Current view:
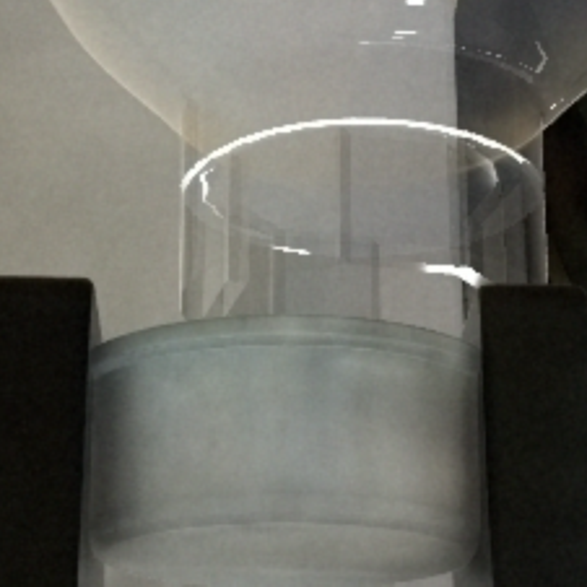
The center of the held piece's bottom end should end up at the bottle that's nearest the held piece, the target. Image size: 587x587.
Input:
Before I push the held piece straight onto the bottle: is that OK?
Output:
No. Move the held piece 5 mm right. Then push it straight on.

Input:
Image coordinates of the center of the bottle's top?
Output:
(362, 312)

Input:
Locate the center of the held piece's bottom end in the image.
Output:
(284, 376)

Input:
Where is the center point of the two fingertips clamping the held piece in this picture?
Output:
(286, 331)

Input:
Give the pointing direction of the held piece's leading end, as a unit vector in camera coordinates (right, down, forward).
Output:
[0.01, -0.92, 0.40]

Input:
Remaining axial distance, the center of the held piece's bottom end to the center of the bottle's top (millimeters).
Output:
4 mm

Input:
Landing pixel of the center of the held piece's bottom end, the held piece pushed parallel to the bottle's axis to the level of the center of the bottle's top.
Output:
(284, 320)

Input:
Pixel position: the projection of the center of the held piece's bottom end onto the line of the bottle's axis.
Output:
(363, 369)
